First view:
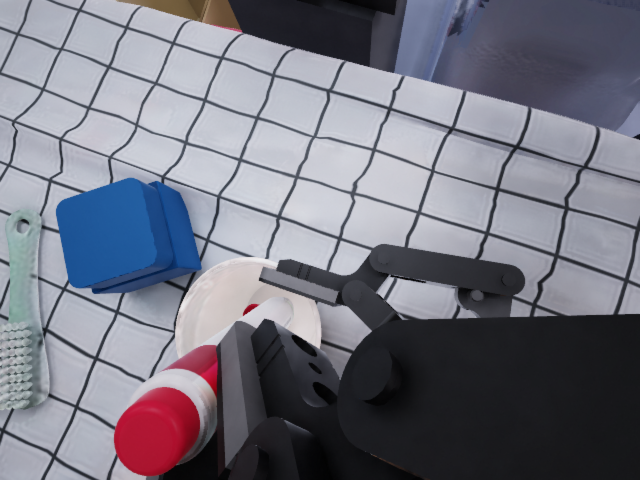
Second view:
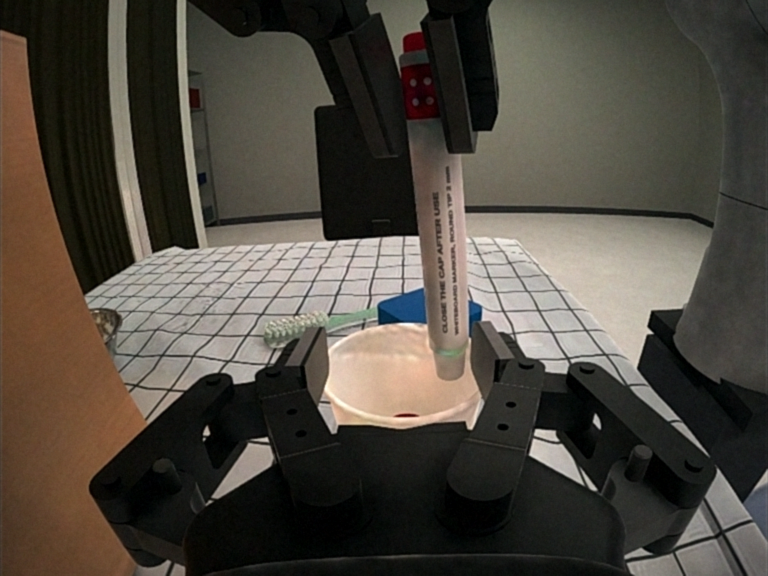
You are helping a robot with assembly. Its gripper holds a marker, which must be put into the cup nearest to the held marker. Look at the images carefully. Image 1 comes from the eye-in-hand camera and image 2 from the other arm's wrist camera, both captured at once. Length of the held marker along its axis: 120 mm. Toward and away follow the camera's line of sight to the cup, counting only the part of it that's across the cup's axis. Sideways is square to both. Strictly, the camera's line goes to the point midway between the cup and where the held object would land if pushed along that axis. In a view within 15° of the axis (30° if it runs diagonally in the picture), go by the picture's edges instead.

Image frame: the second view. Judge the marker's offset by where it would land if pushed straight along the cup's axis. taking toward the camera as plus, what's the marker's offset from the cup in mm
+13.0 mm
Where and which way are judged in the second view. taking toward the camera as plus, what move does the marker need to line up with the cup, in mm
-13.0 mm
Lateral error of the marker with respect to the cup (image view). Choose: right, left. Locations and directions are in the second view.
Right
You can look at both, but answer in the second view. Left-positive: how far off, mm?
-18.7 mm
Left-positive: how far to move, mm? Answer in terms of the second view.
18.7 mm
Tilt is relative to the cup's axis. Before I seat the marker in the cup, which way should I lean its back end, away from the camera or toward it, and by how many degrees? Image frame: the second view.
Away from the camera, by 4.0 degrees.
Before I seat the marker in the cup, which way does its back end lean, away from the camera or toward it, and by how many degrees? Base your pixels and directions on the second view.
Toward the camera, by 4.0 degrees.
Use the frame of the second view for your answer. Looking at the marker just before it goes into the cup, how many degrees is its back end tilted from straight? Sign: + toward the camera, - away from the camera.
+4.0°
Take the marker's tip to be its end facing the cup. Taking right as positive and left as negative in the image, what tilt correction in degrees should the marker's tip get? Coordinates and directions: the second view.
-4.3°
